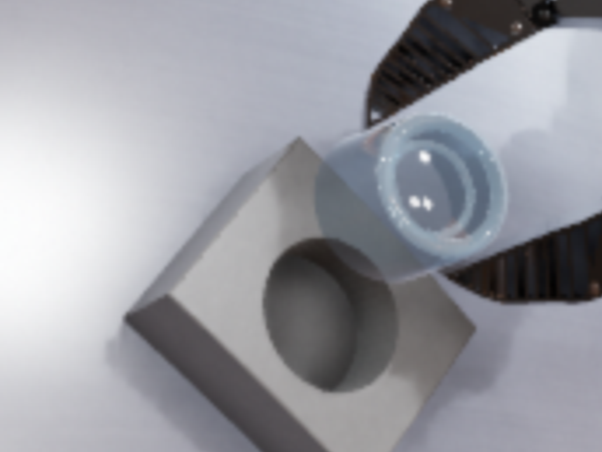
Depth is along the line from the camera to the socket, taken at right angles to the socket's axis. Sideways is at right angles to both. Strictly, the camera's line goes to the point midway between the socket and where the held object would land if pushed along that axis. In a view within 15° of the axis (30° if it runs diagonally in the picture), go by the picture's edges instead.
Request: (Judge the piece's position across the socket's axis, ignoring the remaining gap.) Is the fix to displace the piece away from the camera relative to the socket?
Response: No

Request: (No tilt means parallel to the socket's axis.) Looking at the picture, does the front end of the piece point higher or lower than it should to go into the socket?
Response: higher

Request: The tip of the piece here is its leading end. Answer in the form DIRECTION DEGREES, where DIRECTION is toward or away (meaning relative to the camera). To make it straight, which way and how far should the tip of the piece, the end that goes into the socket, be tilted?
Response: toward 9.7

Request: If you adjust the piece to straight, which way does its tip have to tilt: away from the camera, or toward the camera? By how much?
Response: Toward the camera, 9.7 degrees

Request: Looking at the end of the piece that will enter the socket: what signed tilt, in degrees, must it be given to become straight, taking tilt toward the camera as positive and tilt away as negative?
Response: 9.7°

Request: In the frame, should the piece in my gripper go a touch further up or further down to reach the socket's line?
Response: down

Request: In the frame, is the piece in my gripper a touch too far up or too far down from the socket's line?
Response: up
